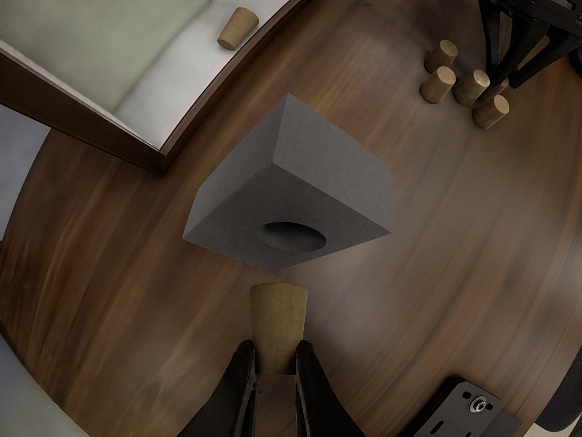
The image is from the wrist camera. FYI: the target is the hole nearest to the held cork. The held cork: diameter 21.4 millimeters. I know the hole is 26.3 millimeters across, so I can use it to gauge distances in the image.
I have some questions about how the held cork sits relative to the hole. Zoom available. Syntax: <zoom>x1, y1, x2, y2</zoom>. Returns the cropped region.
<zoom>140, 180, 360, 400</zoom>
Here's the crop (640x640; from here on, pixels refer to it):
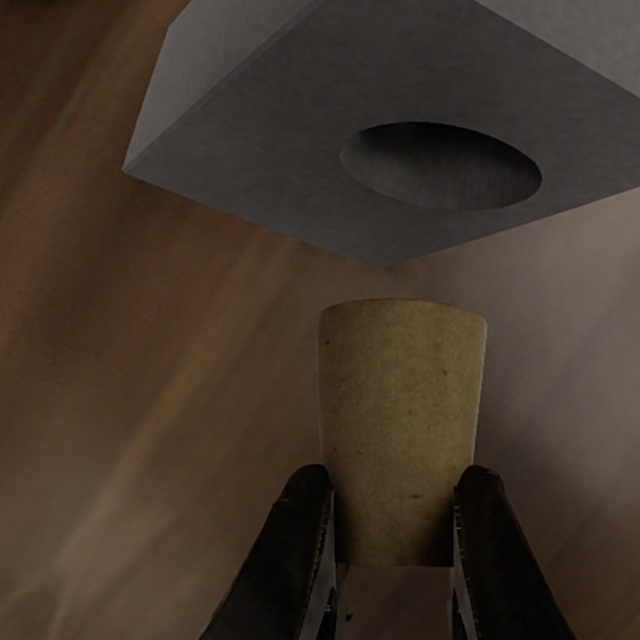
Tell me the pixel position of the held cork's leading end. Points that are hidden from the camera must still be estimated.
(401,322)
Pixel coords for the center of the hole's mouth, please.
(439,170)
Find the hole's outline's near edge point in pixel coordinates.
(447,124)
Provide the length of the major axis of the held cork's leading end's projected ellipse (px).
169 px
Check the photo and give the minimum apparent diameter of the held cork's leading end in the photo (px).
45 px
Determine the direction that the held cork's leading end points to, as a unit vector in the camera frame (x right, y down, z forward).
[0.02, -0.87, 0.50]
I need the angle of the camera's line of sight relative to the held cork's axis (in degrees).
74°
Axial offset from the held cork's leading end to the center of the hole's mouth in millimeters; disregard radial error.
19 mm
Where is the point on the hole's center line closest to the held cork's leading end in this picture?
(418,316)
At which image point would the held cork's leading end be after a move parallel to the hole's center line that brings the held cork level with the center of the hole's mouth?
(423,182)
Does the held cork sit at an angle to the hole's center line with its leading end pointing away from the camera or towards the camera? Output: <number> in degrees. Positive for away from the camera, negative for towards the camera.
+2
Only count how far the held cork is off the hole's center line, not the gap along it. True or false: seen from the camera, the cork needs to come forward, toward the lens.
True
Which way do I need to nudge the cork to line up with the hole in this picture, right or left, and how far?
Right, 2 mm
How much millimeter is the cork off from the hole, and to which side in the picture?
2 mm to the left
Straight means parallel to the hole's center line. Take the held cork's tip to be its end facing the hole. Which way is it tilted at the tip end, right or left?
left
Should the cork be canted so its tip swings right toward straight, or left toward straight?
Right
